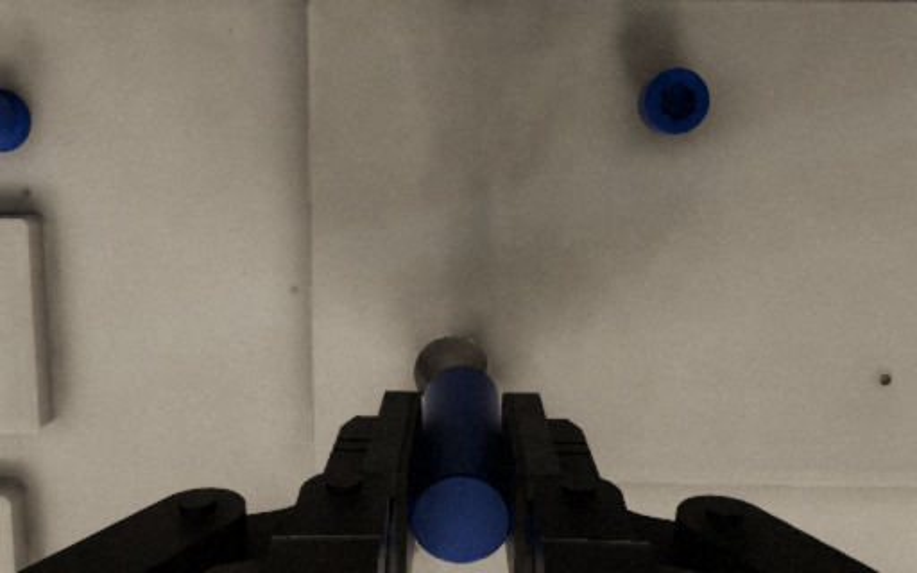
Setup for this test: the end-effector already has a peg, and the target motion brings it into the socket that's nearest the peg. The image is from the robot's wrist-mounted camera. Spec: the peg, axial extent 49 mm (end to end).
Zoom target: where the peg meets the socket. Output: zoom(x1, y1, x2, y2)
zoom(340, 250, 610, 520)
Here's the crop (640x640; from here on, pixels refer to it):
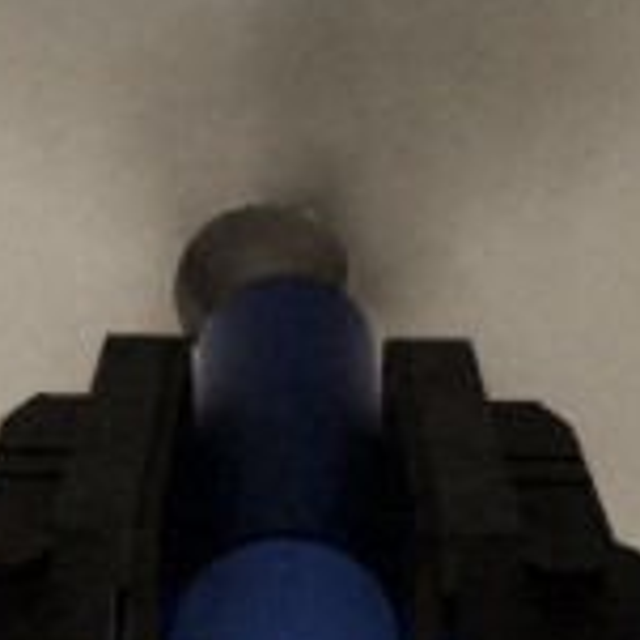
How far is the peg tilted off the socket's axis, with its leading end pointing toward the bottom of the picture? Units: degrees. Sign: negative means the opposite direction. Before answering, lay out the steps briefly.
Leading end at (286, 356)
30 mm back along its center line: (286, 510)
If it were straight, that would be at (285, 466)
The difference has a component of 44.9 px toward the bottom of the picture
At about 12.76 px/mm, that's 44.9 / 12.76 = 3.5 mm
Its back end leans asin(3.5 / 30) = 7° that way, so its leading end points toward the top of the picture
=> -7
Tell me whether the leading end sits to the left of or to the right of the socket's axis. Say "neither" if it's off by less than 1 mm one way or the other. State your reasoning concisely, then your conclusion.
Leading end at (286, 356), socket at (264, 291)
Gap along the axis ≈ 7.8 mm
Pushed straight in, it lands at (287, 333)
Its miss has a component of 22.3 px to the right
Scale that way ≈ 10.62 px/mm
Offset = 22.3 / 10.62 = 2.1 mm
=> right
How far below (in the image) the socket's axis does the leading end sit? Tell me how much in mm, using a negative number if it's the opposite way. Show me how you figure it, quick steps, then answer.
Leading end at (286, 356), socket at (264, 291)
Gap along the axis ≈ 7.8 mm
Pushed straight in, it lands at (287, 333)
Its miss has a component of 42.1 px toward the bottom of the picture
Scale that way ≈ 10.41 px/mm
Offset = 42.1 / 10.41 = 4.0 mm
=> 4.0
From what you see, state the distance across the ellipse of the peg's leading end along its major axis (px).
179
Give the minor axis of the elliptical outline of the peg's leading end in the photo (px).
167
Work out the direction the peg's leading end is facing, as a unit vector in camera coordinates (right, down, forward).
[0.01, -0.26, 0.97]
